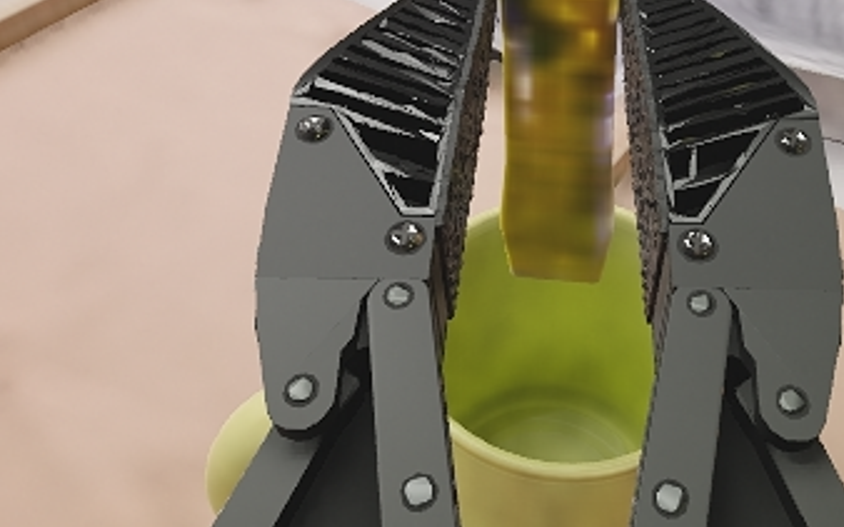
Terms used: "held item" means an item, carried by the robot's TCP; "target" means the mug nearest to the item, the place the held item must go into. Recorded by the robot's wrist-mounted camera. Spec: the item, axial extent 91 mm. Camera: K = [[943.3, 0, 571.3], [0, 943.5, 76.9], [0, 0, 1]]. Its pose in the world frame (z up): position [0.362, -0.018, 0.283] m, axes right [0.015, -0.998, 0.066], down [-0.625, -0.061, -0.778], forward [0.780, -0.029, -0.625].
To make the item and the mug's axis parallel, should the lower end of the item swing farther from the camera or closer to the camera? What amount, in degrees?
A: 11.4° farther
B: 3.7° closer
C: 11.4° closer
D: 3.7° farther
D
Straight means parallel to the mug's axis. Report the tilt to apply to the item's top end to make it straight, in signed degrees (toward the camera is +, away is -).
+3.7°
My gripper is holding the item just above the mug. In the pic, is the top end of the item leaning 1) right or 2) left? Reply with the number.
2
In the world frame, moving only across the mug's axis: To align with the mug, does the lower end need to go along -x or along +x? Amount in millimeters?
-x, 11.5 mm
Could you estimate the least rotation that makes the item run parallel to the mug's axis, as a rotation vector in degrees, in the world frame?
[3, -4, 0]
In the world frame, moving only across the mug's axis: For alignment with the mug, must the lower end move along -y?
yes
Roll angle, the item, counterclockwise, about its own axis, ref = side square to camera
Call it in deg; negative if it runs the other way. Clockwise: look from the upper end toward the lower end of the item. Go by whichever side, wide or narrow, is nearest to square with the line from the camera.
-6.5
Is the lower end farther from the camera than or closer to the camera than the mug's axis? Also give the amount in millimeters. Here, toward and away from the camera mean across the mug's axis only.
farther, 11.4 mm
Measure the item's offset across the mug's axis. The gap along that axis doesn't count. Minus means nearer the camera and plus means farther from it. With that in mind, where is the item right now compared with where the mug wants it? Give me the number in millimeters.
+11.4 mm
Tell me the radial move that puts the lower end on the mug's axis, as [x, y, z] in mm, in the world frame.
[-11.5, -2.7, 0.0]
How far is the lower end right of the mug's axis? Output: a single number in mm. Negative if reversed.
-3.3
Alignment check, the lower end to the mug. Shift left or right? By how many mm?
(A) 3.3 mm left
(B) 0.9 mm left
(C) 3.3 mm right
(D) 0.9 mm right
C
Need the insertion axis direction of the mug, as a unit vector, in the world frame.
[0.00, 0.00, -1.00]
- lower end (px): (557, 270)
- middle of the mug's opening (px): (566, 316)
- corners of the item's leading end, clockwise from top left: (514, 253), (604, 261), (601, 287), (508, 279)
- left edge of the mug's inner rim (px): (412, 301)
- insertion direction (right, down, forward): [-0.07, 0.78, 0.62]
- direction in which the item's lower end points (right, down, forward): [-0.01, 0.82, 0.57]
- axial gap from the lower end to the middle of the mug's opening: 2.4 mm
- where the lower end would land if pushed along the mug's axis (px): (556, 276)
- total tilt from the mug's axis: 4.9°
